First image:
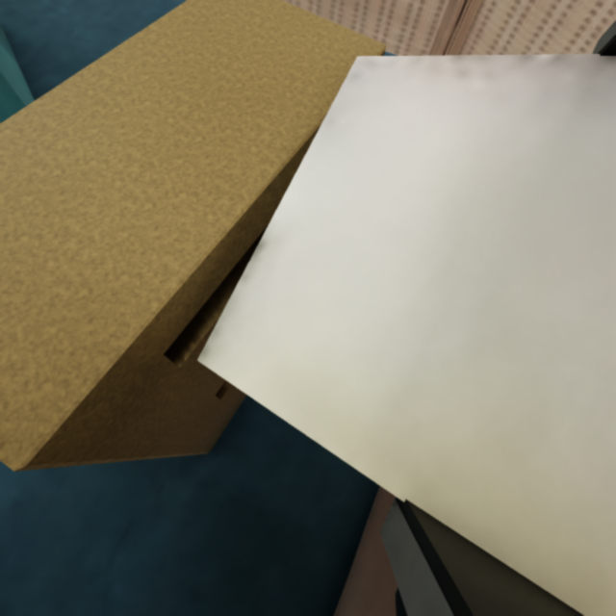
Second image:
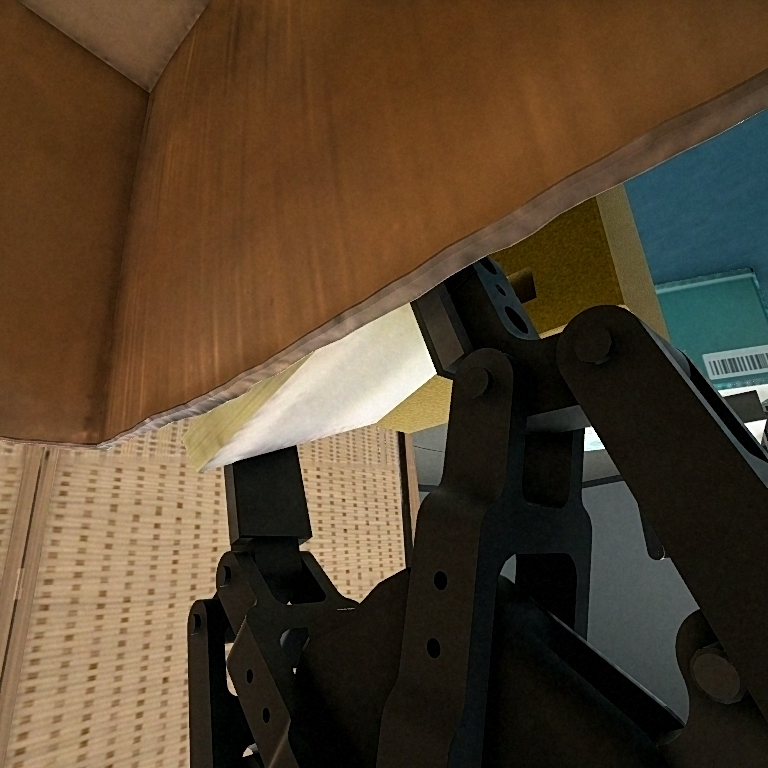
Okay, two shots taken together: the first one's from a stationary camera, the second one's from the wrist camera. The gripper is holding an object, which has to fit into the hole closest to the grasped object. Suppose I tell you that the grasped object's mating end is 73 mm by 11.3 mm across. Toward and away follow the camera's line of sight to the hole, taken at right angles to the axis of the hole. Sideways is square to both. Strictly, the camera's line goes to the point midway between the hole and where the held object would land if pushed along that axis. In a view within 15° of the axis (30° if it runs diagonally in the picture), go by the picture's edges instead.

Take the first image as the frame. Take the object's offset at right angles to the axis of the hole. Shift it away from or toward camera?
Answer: Away

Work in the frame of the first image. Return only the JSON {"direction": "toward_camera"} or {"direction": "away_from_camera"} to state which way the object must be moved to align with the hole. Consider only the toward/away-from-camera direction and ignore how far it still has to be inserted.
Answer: {"direction": "away_from_camera"}

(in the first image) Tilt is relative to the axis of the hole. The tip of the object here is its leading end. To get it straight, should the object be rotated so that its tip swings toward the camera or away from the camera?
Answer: Toward the camera

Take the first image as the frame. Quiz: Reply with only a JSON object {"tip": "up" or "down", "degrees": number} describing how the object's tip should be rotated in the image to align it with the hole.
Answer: {"tip": "up", "degrees": 8.5}

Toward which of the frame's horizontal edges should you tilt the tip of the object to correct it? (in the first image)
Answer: Toward the top edge

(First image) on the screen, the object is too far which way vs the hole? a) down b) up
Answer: b

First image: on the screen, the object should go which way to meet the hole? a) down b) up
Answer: a

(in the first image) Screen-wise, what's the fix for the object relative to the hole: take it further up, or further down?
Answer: Take it further down on the screen.

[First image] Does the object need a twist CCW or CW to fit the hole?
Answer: It needs a 17.6° twist CW.

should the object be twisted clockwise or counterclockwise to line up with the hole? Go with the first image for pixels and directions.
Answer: clockwise
